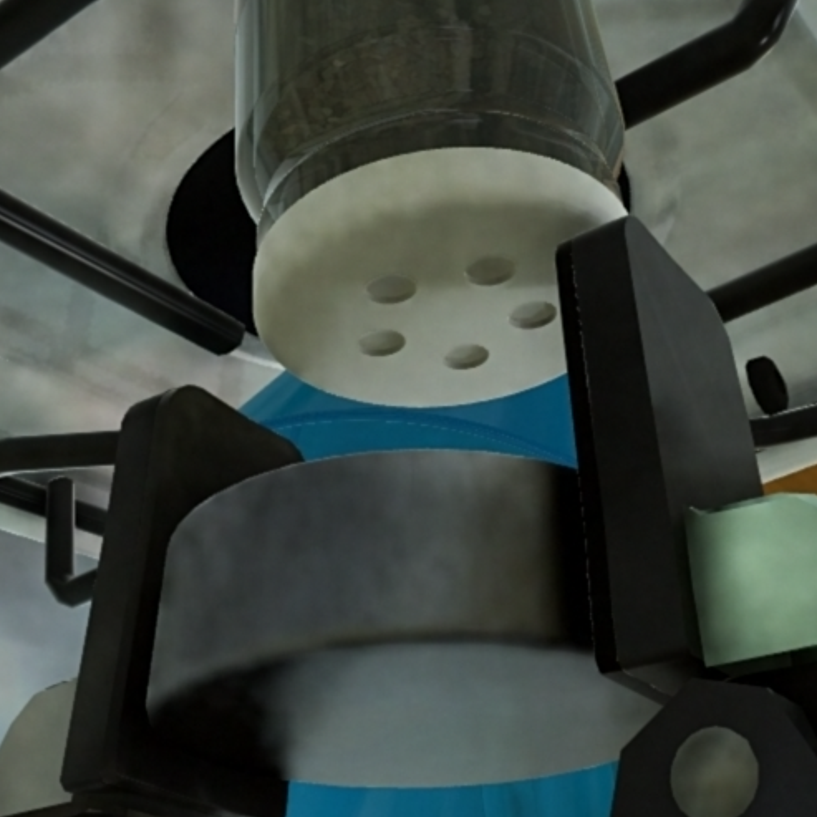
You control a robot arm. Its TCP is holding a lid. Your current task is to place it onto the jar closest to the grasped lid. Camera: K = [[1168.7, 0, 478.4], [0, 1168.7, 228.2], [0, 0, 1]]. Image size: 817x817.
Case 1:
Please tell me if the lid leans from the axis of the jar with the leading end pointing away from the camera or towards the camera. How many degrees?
0.4° away
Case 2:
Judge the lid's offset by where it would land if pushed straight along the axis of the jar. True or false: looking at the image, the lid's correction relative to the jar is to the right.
True
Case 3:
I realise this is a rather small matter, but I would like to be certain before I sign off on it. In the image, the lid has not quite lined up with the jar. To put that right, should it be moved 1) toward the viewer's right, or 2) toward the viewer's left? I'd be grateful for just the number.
1
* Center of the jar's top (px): (452, 317)
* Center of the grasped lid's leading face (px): (423, 559)
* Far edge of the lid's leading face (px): (437, 641)
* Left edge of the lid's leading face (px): (174, 569)
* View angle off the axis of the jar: 57.2°
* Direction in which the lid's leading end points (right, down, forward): [-0.03, -0.79, 0.61]
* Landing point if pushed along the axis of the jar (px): (400, 323)
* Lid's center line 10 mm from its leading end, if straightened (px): (435, 676)
